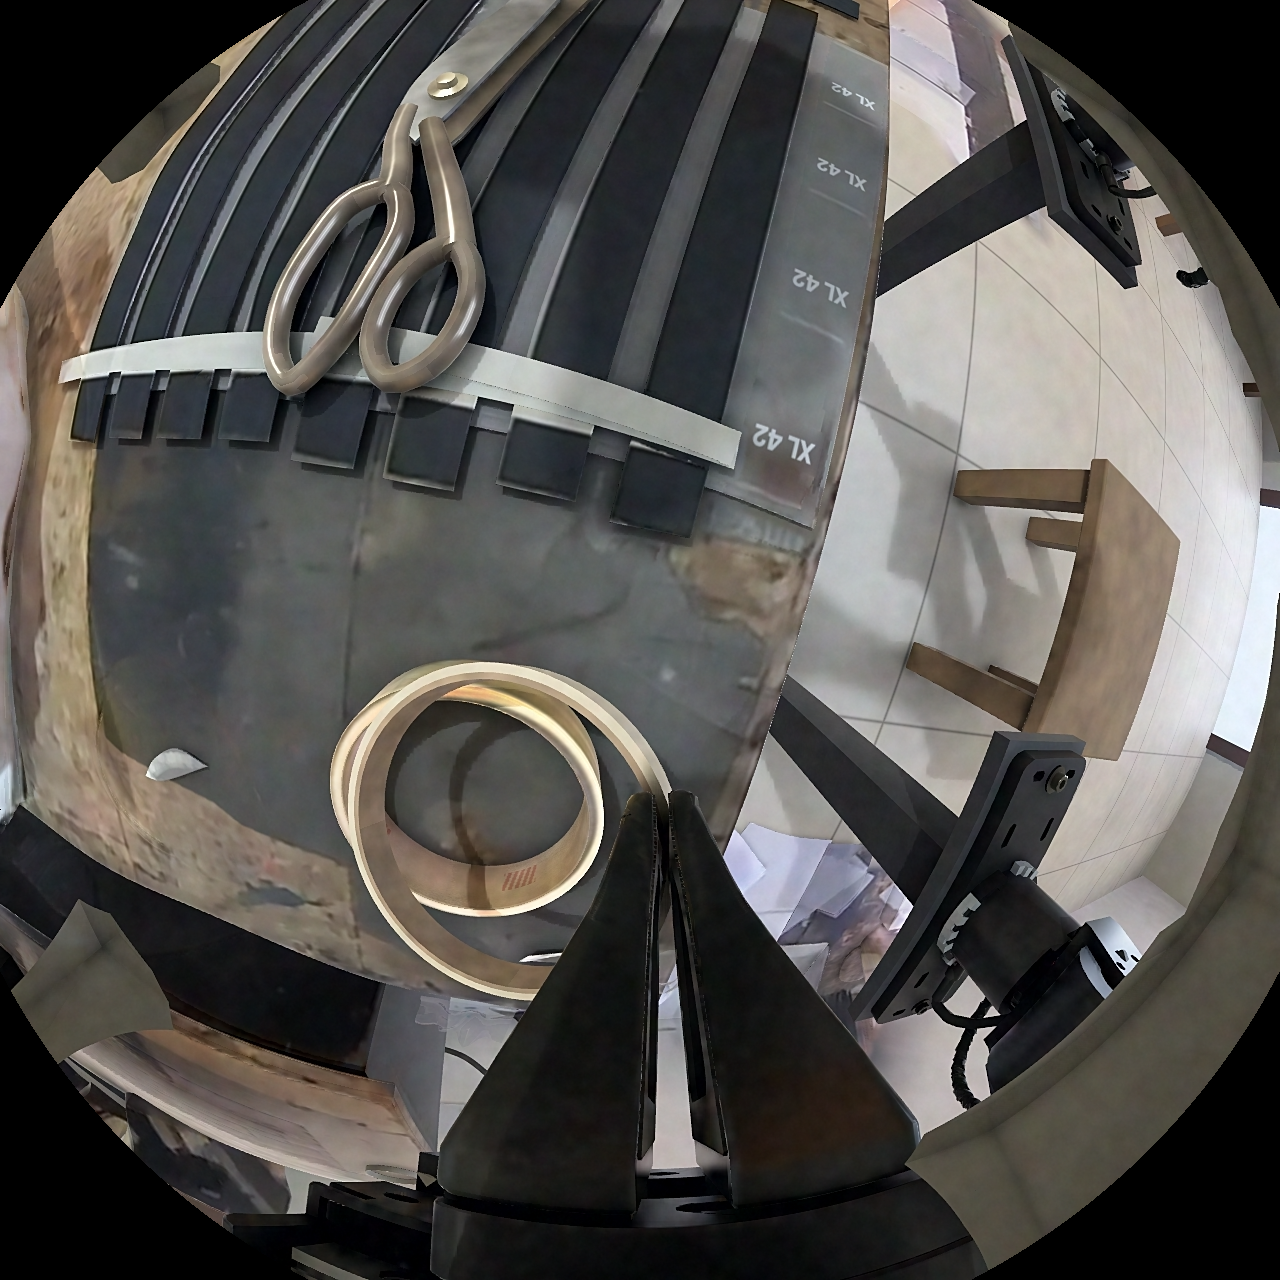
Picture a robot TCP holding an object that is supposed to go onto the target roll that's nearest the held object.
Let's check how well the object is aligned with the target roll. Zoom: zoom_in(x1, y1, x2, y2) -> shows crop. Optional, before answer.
zoom_in(80, 480, 790, 1190)
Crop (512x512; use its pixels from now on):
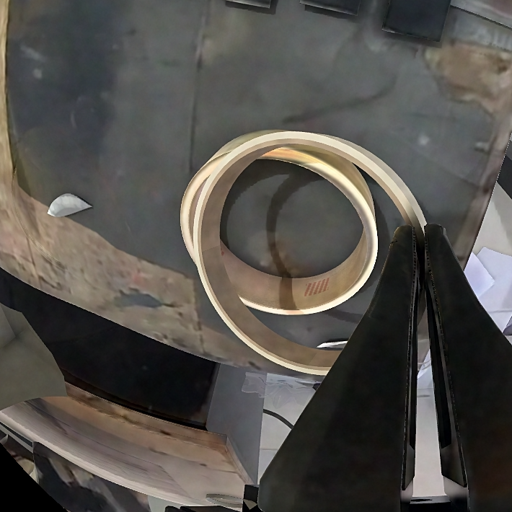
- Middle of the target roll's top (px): (274, 244)
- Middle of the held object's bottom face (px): (309, 255)
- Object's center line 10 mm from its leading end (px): (297, 263)
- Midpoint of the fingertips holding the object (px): (419, 238)
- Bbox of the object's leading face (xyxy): [212, 133, 432, 358]
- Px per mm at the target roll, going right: 2.3
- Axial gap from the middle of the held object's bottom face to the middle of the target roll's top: 25.3 mm
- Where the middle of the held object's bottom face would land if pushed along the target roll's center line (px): (315, 219)
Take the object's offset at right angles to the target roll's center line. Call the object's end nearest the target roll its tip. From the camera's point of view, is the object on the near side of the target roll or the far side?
The near side.
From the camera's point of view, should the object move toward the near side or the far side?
Toward the far side.
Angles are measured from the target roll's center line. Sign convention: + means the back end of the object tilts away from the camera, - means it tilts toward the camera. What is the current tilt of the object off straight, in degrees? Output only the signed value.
-14
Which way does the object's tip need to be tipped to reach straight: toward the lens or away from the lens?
Toward the lens, by 14°.
